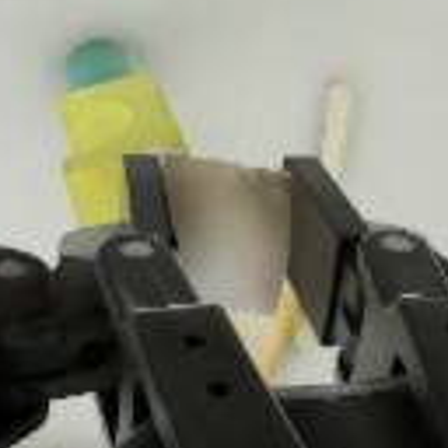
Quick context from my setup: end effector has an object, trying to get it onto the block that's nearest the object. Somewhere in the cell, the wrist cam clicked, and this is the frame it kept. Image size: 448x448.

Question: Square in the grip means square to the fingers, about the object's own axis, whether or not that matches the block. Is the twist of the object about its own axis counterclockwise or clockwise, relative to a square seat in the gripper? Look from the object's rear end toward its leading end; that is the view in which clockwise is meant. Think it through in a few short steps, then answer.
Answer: Across its leading end, its midline runs from [184, 279] to [209, 157]
Square in the fingers, that would run from [195, 280] to [198, 156]
So it's rolled about 10° clockwise
So: Clockwise
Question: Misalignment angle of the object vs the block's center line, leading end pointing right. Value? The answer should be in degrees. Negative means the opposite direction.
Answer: -6
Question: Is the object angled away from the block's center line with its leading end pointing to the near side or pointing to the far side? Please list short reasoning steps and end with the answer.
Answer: Leading end at [197, 218]
20 mm back along its center line: [214, 230]
If it were straight, that would be at [214, 261]
The difference has a component of 26.4 px to the near side
At about 4.23 px/mm, that's 26.4 / 4.23 = 6.2 mm
Its rear end leans asin(6.2 / 20) = 18° that way, so its leading end points to the far side
So: Far side
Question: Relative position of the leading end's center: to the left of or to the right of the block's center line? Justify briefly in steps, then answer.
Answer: Leading end at [197, 218], block at [139, 213]
Gap along the axis ≈ 8.1 mm
Pushed straight on, it lands at [191, 203]
Its miss has a component of 52.0 px right
Scale that way ≈ 4.29 px/mm
Offset = 52.0 / 4.29 = 12.1 mm
So: Right
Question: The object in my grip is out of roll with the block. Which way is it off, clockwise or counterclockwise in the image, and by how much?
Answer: Clockwise, by 27°.
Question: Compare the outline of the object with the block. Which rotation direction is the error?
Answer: Clockwise
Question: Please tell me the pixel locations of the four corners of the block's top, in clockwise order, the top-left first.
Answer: [61, 174], [187, 140], [213, 249], [94, 282]
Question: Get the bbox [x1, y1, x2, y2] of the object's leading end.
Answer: [123, 145, 269, 289]
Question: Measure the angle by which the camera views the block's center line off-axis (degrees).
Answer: 27 deg
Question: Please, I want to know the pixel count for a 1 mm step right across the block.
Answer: 4.3
